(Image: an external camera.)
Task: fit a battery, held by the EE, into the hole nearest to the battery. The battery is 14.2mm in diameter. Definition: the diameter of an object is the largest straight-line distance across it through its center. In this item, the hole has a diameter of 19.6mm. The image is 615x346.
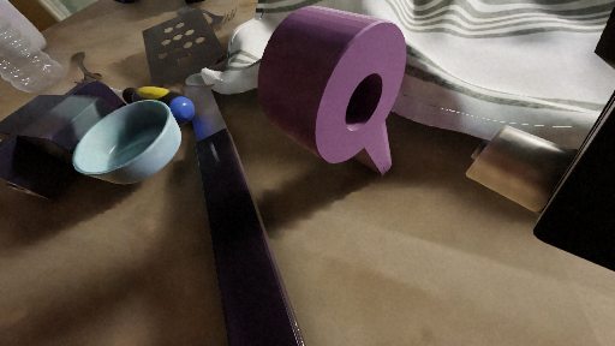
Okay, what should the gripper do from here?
It's lined up and straight, so push it straight in.
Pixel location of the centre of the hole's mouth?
(364, 103)
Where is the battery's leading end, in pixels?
(477, 148)
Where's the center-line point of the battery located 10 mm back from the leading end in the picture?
(524, 169)
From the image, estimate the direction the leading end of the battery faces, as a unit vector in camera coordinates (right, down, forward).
[-0.68, -0.54, 0.50]
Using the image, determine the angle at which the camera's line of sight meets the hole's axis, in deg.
62°
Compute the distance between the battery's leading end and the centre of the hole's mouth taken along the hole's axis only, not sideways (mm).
34.9 mm
